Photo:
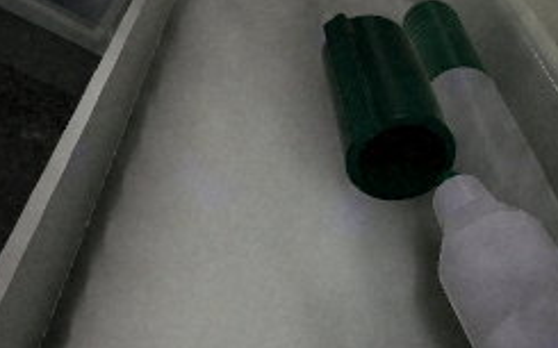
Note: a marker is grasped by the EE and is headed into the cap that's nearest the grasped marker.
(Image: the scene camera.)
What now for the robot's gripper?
Swing the marker's tail end 6 degrees left, pivoting on its leading end. Shift the marker 5.0 mm left and 5.9 mm away from the camera. Then push it straight in.
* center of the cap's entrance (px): [403, 160]
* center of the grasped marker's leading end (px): [446, 177]
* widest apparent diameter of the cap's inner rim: 91 px
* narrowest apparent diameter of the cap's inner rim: 67 px
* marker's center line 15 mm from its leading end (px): [489, 249]
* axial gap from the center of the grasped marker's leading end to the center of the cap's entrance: 13.0 mm
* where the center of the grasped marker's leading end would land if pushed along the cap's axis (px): [424, 122]
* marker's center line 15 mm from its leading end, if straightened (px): [478, 256]
